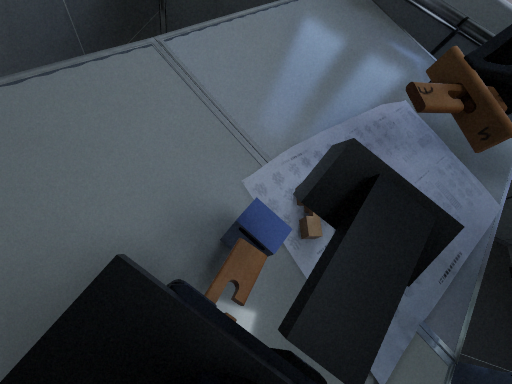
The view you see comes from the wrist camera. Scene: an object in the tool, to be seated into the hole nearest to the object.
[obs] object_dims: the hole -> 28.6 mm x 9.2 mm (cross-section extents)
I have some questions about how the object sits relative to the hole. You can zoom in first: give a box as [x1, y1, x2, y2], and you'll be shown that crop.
[180, 200, 320, 340]
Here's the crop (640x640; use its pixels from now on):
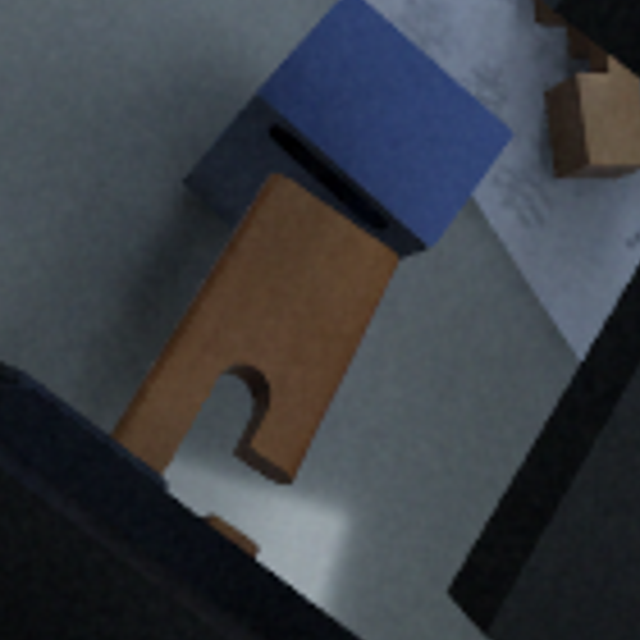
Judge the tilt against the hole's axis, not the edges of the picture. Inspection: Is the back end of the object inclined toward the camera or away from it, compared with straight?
The back end is inclined 9° toward the camera.
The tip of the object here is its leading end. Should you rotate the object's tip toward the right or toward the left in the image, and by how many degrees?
Toward the right, 8°
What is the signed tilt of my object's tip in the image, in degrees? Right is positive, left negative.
-8°
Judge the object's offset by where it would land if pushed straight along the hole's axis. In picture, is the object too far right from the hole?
Yes
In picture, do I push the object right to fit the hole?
No
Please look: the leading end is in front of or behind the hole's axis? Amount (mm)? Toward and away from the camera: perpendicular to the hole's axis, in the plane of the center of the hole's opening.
Hard to tell from this view: probably between 10 mm in front and 1 mm behind. A closer look or another angle would help.
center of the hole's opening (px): (327, 178)
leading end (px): (331, 222)
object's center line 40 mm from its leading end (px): (218, 428)
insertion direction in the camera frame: [0.59, -0.64, 0.49]
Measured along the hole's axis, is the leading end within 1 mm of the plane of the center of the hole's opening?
no
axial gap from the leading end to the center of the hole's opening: 8 mm
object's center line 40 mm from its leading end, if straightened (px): (182, 412)
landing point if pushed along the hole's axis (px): (357, 188)
